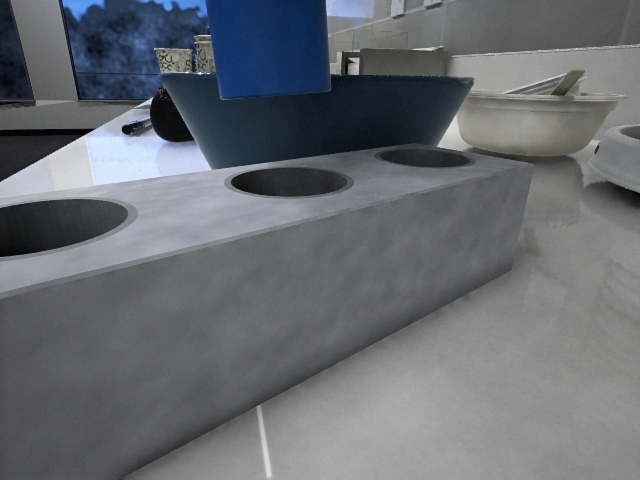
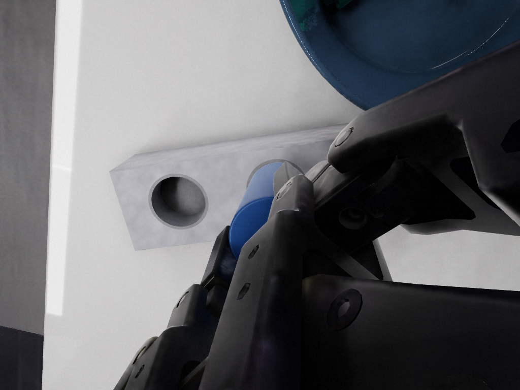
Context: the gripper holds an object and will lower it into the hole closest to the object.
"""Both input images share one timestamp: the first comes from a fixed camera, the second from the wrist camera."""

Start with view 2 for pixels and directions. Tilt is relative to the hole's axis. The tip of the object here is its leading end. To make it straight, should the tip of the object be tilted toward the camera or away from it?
The tip should be tilted 4.8° toward the camera.
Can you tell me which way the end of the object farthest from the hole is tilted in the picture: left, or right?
Left
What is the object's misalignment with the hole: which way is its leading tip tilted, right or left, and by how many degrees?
Right, 3.2 degrees
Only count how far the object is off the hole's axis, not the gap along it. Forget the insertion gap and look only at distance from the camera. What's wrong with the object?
Too close to the camera.
